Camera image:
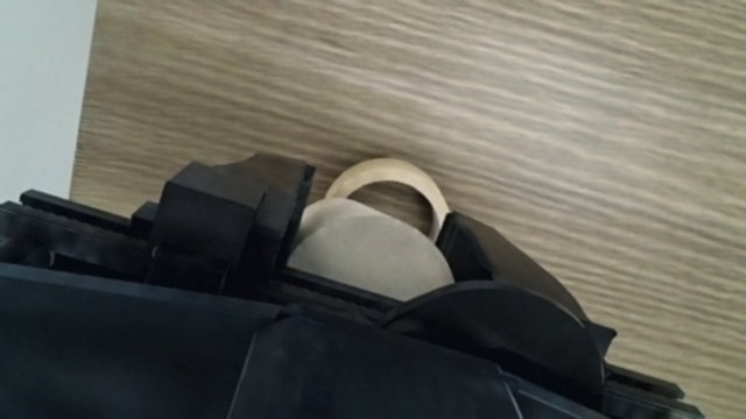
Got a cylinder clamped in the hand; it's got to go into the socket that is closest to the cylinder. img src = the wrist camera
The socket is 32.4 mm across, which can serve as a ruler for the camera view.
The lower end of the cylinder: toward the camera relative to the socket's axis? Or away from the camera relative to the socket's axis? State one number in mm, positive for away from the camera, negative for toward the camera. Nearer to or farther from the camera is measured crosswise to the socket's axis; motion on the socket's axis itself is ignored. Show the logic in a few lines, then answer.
Leading end at x=336, y=246, socket at x=386, y=232
Gap along the axis ≈ 6.7 mm
Pushed straight in, it lands at x=336, y=239
Its miss has a component of 2.9 px away from the camera
Scale that way ≈ 3.09 px/mm
Offset = 2.9 / 3.09 = 0.9 mm
So: 0.9
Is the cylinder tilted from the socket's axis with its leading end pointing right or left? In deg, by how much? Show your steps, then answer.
Leading end at x=336, y=246
50 mm back along its center line: x=348, y=270
If it were straight, that would be at x=332, y=322
The difference has a component of 19.5 px right
At about 4.58 px/mm, that's 19.5 / 4.58 = 4.3 mm
Its back end leans asin(4.3 / 50) = 5° that way, so its leading end points left
So: 5 deg left
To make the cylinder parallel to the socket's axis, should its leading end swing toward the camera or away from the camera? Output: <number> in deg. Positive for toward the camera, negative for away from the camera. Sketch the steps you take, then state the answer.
If it were straight, the cylinder would be seen about 20° from end-on
It's seen about 7° from end-on
Its back end leans 20 - 7 = 13° toward the camera, so its leading end points away from the camera
So: 13
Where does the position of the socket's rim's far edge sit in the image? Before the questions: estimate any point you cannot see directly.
x=389, y=282
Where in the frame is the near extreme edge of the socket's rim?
x=383, y=180
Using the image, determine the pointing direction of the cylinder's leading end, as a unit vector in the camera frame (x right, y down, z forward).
[-0.11, -0.05, 0.99]
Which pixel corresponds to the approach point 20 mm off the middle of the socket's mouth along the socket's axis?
x=390, y=255
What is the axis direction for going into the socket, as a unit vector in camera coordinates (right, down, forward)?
[-0.04, -0.28, 0.96]
